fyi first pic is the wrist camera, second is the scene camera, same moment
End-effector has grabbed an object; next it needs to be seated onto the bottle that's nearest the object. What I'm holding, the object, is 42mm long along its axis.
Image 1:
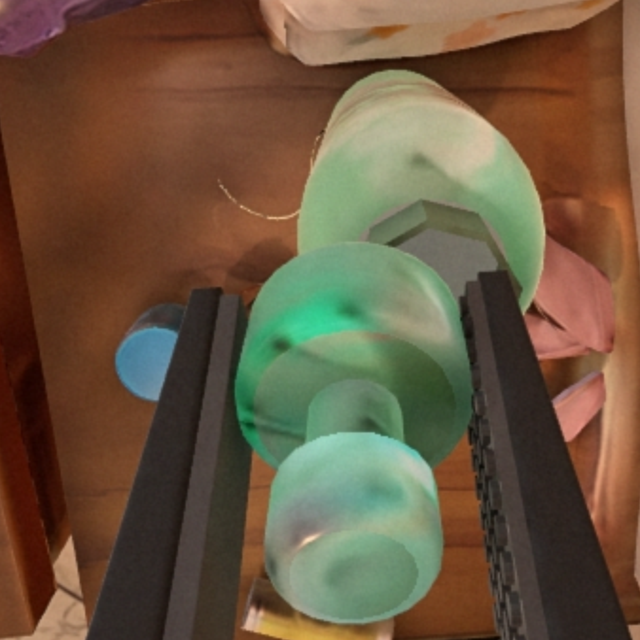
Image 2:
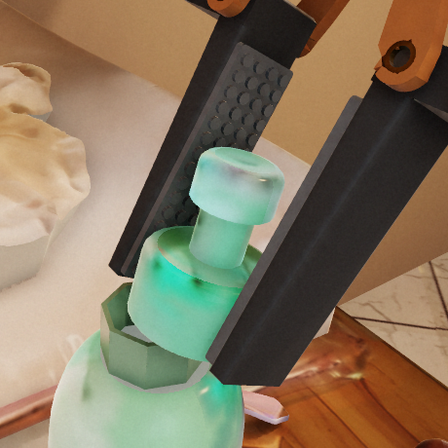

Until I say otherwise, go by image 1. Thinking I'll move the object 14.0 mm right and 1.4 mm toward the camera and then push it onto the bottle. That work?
No. Swing the object's rear end 13° toward the camera, pivoting on its leading end. Then make that move, and slide it straight on.
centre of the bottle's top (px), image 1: (438, 300)
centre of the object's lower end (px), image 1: (355, 332)
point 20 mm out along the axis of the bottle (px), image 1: (452, 353)
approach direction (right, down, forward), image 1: [-0.02, -0.18, 0.98]
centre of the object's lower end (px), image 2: (194, 320)
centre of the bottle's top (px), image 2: (154, 310)
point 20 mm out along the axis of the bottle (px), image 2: (159, 245)
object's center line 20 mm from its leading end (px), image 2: (217, 248)
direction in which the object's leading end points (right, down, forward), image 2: [-0.25, 0.89, 0.39]
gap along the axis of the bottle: 5.9 mm
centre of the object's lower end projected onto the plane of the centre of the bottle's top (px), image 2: (192, 338)
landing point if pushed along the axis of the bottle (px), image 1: (355, 317)
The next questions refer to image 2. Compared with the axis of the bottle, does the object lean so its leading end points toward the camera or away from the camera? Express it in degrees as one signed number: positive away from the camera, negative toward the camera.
-8
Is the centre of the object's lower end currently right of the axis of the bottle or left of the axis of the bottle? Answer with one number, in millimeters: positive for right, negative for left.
10.1
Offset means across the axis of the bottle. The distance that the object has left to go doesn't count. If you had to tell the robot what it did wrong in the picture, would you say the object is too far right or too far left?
I'd say it's too far right.
